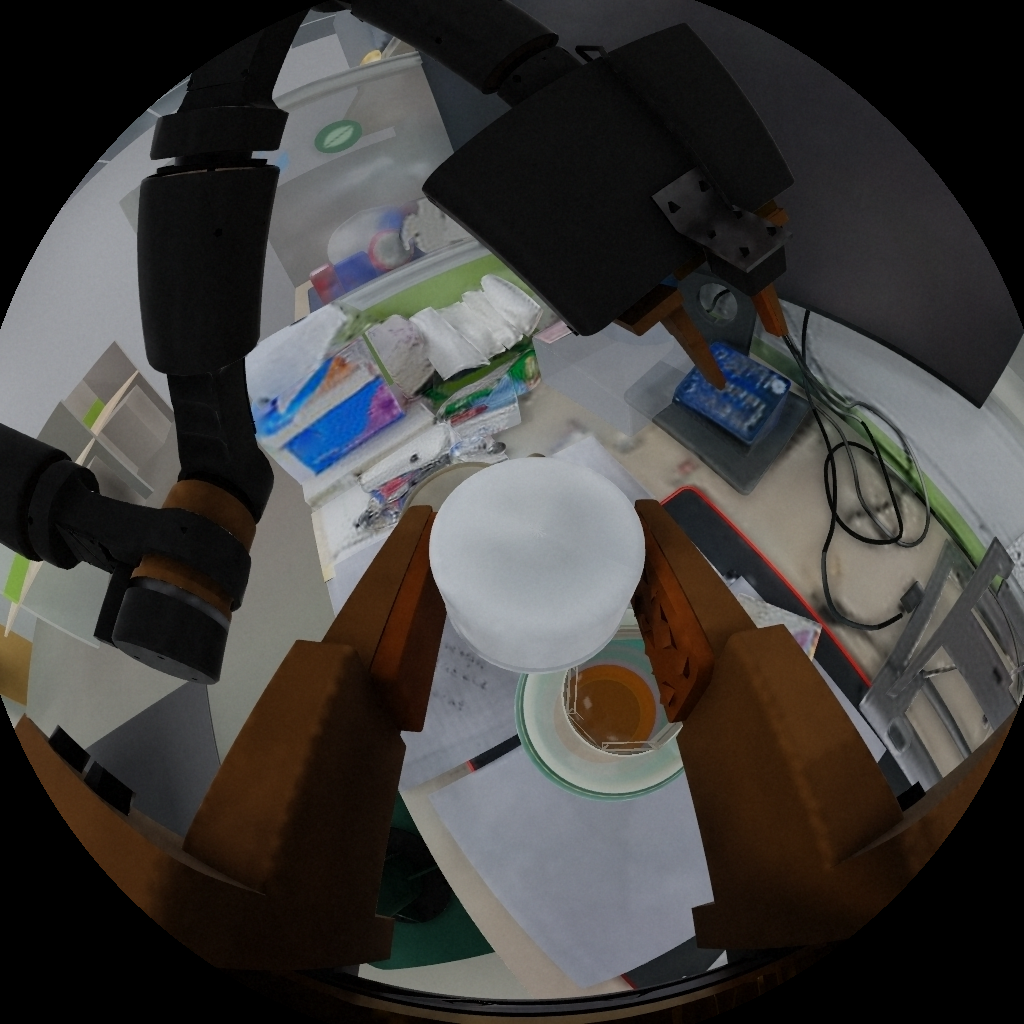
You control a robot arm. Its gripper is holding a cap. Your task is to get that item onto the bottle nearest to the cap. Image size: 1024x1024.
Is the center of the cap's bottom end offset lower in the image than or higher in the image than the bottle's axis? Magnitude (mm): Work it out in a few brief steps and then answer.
Leading end at (536, 585), bottle at (632, 686)
Gap along the axis ≈ 11.3 mm
Pushed straight on, it lands at (545, 606)
Its miss has a component of 88.6 px up in the image
Scale that way ≈ 5.23 px/mm
Offset = 88.6 / 5.23 = 16.9 mm
=> 16.9 mm higher

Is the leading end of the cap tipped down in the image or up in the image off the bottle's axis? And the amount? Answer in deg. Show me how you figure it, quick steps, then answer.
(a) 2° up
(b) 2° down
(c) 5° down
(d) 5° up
Leading end at (536, 585)
10 mm back along its center line: (537, 554)
If it were straight, that would be at (526, 559)
The difference has a component of 4.9 px up in the image
At about 6.29 px/mm, that's 4.9 / 6.29 = 0.8 mm
Its rear end leans asin(0.8 / 10) = 5° that way, so its leading end points down in the image
=> c

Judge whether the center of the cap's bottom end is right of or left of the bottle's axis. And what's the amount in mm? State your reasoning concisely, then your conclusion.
Leading end at (536, 585), bottle at (632, 686)
Gap along the axis ≈ 11.3 mm
Pushed straight on, it lands at (545, 606)
Its miss has a component of 82.7 px left
Scale that way ≈ 5.45 px/mm
Offset = 82.7 / 5.45 = 15.2 mm
=> 15.2 mm left

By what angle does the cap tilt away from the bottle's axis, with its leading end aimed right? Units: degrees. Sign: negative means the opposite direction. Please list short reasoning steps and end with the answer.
Leading end at (536, 585)
10 mm back along its center line: (537, 554)
If it were straight, that would be at (526, 559)
The difference has a component of 10.7 px right
At about 6.96 px/mm, that's 10.7 / 6.96 = 1.5 mm
Its rear end leans asin(1.5 / 10) = 9° that way, so its leading end points left
=> -9
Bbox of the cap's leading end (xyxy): [445, 512, 627, 675]
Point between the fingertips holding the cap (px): (534, 537)
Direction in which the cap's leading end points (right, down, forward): [0.05, 0.61, 0.79]
